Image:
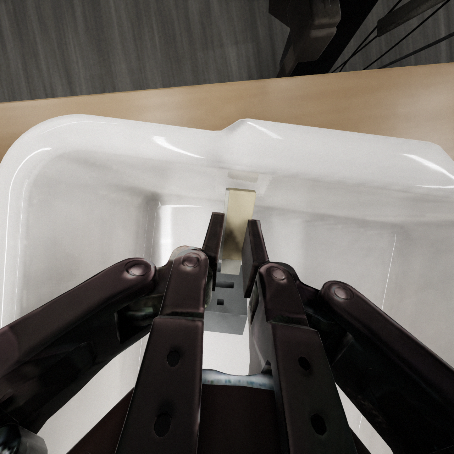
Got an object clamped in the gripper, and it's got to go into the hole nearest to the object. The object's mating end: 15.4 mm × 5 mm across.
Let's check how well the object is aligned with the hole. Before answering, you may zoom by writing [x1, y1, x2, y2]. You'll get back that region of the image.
[160, 200, 290, 330]
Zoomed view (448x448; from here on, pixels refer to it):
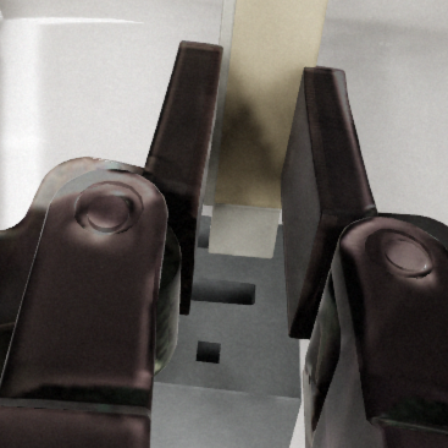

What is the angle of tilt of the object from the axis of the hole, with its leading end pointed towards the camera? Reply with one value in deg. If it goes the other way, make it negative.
3.1

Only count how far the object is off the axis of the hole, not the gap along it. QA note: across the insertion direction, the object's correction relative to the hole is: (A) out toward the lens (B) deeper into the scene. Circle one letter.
B

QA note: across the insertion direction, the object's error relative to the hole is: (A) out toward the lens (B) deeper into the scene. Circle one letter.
A

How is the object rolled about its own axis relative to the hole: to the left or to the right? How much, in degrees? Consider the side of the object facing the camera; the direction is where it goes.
1.6 deg right

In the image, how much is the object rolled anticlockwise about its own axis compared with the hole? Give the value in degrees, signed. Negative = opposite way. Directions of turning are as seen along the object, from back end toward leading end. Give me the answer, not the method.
1.6

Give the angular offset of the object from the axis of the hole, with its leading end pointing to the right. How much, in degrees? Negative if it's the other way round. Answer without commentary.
0.6

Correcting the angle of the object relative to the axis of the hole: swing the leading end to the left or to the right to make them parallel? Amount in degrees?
0.6 deg left

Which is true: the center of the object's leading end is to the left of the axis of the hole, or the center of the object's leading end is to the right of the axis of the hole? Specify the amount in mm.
3.8 mm right

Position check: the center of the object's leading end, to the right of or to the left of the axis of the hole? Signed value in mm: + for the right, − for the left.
3.8
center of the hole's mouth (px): (214, 291)
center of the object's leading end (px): (240, 250)
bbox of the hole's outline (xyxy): [172, 275, 255, 305]
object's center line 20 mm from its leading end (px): (252, 163)
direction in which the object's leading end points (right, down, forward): [-0.09, 0.86, 0.50]
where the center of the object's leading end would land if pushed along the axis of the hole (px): (232, 301)
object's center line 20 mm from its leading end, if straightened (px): (252, 167)
